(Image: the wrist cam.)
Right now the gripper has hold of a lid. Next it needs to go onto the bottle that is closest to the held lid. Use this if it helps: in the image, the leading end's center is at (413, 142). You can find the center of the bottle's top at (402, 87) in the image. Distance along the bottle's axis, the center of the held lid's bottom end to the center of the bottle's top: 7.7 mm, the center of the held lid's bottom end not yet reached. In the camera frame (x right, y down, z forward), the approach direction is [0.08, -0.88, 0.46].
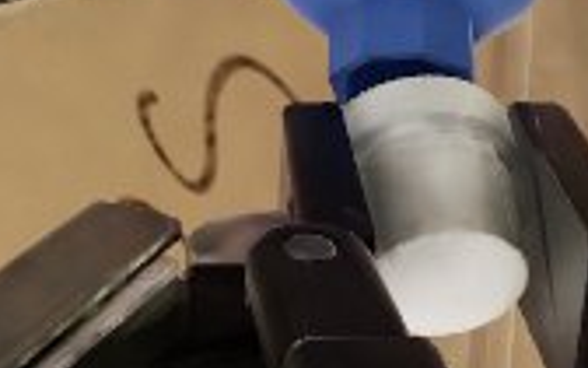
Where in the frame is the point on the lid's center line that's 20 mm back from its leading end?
(440, 266)
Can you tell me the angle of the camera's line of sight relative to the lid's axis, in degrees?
48°
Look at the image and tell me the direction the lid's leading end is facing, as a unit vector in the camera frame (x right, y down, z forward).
[-0.04, -0.68, 0.73]
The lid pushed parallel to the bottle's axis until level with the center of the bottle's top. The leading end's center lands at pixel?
(414, 89)
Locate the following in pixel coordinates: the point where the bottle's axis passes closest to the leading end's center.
(401, 141)
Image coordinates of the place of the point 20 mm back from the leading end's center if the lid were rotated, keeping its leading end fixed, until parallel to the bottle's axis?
(412, 292)
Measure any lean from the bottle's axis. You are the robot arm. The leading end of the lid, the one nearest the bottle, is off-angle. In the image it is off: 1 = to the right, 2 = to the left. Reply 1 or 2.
2
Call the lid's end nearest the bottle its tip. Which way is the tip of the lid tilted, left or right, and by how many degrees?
Left, 9 degrees
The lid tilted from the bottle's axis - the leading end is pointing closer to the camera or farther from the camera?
Farther
